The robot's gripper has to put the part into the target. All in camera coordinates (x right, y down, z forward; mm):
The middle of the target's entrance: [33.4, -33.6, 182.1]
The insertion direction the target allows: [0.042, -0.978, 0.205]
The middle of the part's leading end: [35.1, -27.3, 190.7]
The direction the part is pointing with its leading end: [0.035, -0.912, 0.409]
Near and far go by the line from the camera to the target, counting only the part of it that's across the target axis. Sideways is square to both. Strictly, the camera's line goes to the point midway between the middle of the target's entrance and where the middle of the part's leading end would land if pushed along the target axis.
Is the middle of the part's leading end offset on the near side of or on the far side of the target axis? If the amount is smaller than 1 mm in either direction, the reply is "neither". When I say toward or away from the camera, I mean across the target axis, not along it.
far side
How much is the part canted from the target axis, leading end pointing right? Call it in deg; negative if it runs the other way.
-2
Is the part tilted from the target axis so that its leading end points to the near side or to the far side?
far side
